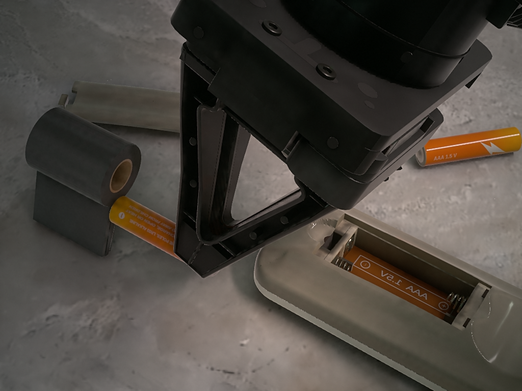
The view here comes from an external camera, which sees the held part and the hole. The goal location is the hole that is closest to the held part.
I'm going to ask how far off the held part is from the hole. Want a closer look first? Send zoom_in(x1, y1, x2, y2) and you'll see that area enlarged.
zoom_in(30, 120, 180, 270)
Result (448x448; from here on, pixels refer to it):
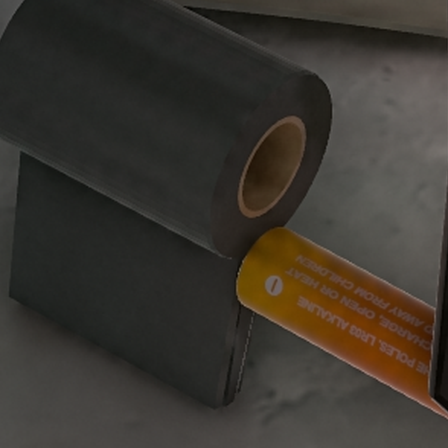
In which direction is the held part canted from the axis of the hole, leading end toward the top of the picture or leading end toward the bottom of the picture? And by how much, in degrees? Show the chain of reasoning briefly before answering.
Leading end at (260, 263)
20 mm back along its center line: (396, 338)
If it were straight, that would be at (400, 337)
The difference has a component of 2.2 px toward the bottom of the picture
At about 8.75 px/mm, that's 2.2 / 8.75 = 0.3 mm
Its back end leans asin(0.3 / 20) = 1° that way, so its leading end points toward the top of the picture
=> up, 1°
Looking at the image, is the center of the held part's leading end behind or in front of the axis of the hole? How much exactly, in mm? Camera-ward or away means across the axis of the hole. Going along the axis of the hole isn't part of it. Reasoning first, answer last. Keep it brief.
Leading end at (260, 263), hole at (272, 167)
Gap along the axis ≈ 1.0 mm
Pushed straight in, it lands at (252, 259)
Its miss has a component of 26.4 px away from the viewer
Scale that way ≈ 3.76 px/mm
Offset = 26.4 / 3.76 = 7.0 mm
=> behind, 7.0 mm
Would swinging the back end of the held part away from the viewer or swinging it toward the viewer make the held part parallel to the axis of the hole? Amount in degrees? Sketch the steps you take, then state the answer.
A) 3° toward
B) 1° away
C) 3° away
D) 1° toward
If it were straight, the held part would be seen about 65° from end-on
It's seen about 62° from end-on
Its back end leans 65 - 62 = 3° toward the viewer, so its leading end points away from the viewer
=> C
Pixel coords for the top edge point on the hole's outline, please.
(295, 123)
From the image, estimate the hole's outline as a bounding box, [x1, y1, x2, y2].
[242, 122, 301, 211]
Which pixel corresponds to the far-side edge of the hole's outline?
(290, 177)
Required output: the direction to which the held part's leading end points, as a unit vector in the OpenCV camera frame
[-0.83, -0.42, 0.36]
